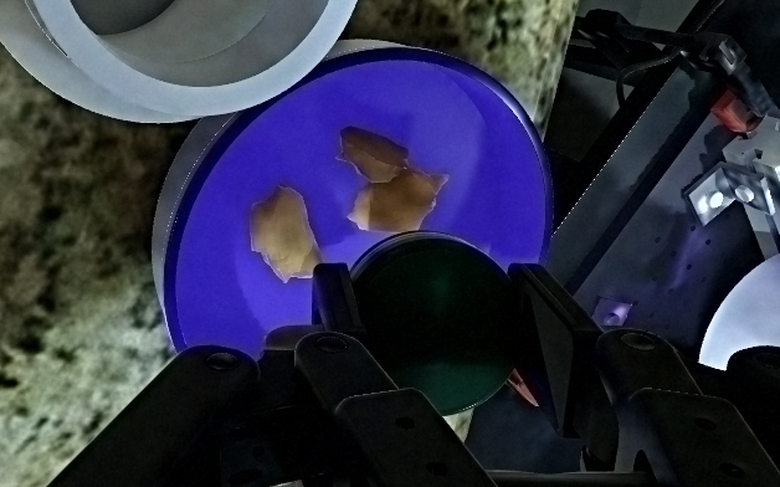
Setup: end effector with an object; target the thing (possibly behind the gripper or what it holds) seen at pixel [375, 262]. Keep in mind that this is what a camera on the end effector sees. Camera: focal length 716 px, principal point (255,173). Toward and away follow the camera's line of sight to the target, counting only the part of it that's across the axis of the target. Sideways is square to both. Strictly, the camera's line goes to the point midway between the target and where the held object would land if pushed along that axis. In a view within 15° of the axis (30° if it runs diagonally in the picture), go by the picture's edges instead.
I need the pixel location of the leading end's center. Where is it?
(421,313)
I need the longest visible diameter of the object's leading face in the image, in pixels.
170
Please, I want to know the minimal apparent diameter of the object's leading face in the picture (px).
165
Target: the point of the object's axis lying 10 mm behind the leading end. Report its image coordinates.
(430,325)
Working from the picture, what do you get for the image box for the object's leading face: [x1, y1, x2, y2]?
[336, 229, 506, 395]
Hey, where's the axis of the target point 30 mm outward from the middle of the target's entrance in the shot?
(435,317)
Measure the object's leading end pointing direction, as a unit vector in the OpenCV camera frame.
[0.02, -0.07, 1.00]
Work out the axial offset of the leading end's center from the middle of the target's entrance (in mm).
26.6
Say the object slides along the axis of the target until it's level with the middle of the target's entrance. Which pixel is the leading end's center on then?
(369,265)
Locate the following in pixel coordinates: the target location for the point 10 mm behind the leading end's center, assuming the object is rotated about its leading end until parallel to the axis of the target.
(444,335)
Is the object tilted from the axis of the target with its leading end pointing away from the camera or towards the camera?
Away
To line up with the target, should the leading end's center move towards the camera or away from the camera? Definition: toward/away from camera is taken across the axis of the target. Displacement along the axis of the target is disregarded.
Away
